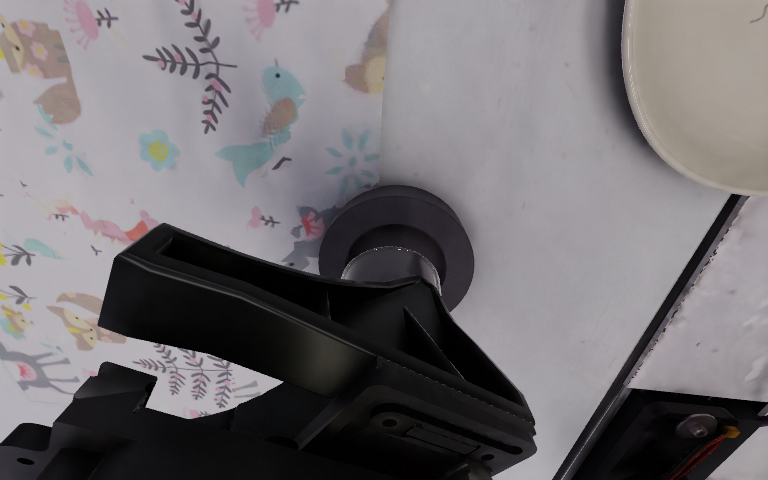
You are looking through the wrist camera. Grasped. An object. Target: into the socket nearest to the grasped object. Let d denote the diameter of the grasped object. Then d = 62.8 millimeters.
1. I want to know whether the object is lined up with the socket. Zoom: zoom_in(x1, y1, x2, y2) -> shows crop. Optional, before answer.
zoom_in(310, 160, 510, 360)
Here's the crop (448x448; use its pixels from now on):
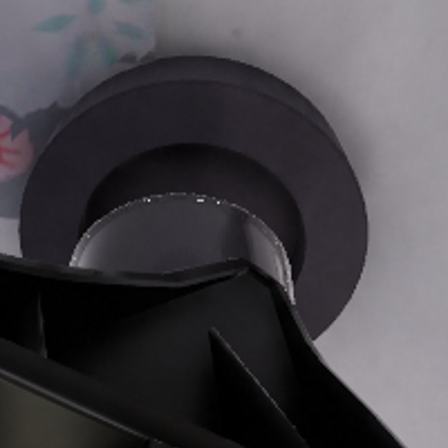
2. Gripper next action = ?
Tilt the object's back end 2° left and 7° closer to the camera, pivoting on its leading end. Move the object 2.8 mm right and 7.5 mm closer to the camera. Then push it straight in.
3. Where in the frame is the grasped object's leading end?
(179,283)
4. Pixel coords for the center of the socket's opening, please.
(190,248)
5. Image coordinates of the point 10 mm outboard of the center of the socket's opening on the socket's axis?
(190,267)
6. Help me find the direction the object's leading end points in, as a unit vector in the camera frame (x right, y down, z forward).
[0.02, -0.54, 0.84]
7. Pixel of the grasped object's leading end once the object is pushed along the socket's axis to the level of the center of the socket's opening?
(180,269)
